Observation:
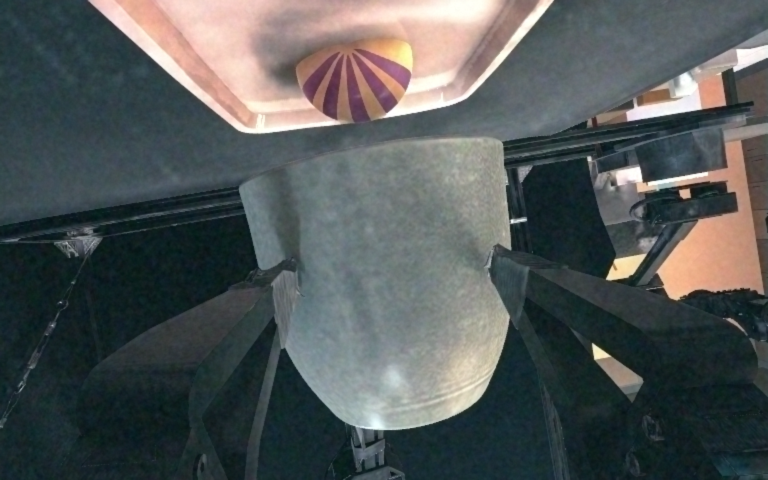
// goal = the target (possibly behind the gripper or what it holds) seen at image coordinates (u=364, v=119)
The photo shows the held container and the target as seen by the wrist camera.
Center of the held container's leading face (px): [372, 168]
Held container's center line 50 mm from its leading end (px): [389, 269]
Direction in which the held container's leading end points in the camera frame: [-0.16, -0.99, -0.02]
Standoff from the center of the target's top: 24.5 mm
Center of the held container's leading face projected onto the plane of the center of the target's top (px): [364, 118]
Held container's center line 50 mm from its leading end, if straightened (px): [390, 269]
